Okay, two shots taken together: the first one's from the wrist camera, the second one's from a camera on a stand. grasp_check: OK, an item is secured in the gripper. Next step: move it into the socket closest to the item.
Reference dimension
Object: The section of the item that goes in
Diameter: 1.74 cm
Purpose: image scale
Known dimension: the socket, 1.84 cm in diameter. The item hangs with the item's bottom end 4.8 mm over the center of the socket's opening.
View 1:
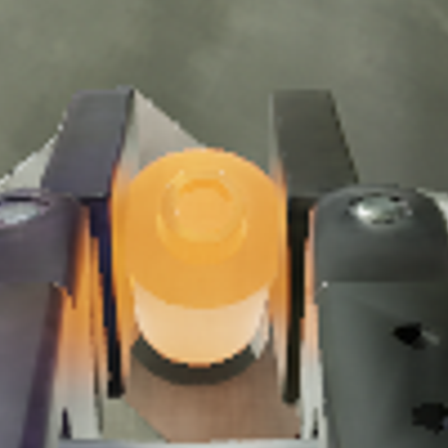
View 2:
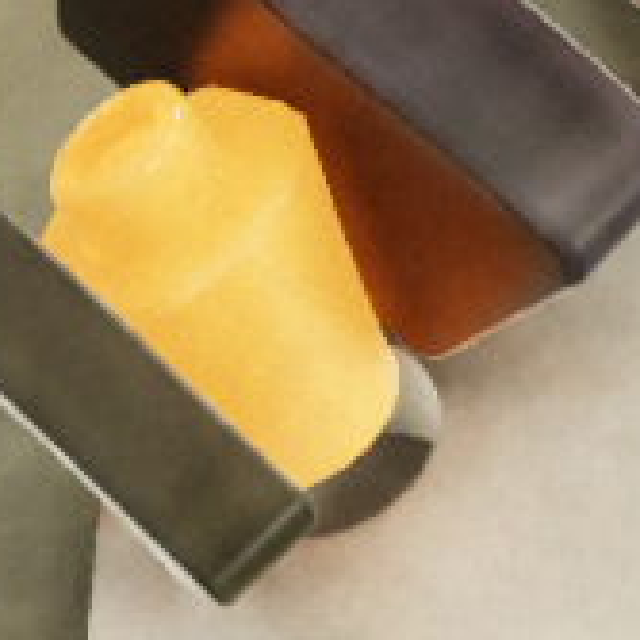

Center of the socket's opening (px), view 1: [195, 319]

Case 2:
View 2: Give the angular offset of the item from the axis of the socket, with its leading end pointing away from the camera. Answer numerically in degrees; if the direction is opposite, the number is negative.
-5.7

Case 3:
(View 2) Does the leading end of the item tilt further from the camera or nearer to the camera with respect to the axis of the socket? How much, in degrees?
5.7° nearer
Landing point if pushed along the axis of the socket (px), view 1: [197, 321]
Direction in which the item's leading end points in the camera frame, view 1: [-0.01, 0.32, 0.95]

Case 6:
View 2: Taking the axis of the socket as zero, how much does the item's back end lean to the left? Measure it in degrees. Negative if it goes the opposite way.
+1.2
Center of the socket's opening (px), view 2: [313, 436]
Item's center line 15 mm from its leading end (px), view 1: [200, 255]
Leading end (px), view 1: [198, 303]
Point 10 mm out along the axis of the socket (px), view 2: [274, 374]
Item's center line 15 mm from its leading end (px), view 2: [209, 287]
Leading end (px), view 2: [291, 408]
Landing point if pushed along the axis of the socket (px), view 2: [310, 436]

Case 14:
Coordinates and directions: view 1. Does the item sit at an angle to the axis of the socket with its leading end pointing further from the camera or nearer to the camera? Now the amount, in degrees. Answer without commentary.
5.8° further
